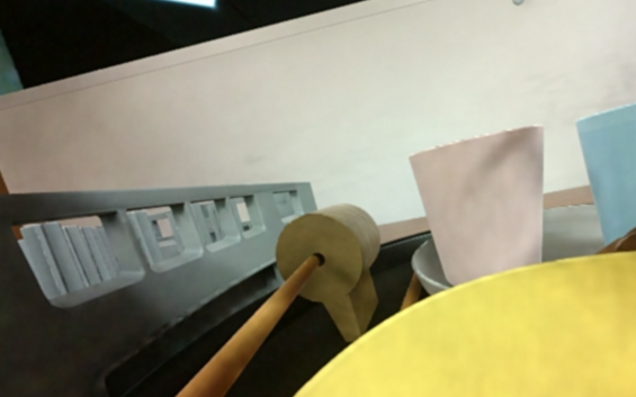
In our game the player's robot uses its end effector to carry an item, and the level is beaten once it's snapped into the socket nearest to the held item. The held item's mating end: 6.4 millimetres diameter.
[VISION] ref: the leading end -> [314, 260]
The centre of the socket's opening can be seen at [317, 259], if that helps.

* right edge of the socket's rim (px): [325, 260]
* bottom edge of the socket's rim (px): [318, 266]
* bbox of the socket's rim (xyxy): [310, 252, 325, 266]
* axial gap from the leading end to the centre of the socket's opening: 6.7 mm
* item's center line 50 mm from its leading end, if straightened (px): [246, 310]
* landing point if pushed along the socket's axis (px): [319, 256]

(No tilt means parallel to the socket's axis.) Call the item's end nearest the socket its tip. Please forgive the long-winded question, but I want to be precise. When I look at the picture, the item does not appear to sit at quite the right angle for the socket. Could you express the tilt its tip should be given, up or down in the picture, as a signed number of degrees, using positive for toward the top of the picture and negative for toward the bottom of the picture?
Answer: -2°

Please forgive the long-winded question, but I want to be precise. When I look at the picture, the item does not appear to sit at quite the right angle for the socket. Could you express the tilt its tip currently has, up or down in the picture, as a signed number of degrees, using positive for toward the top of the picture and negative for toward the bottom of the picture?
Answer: +2°

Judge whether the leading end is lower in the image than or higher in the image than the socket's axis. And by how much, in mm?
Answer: higher, 1.7 mm

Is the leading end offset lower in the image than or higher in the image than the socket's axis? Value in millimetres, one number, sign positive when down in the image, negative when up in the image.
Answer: -1.7
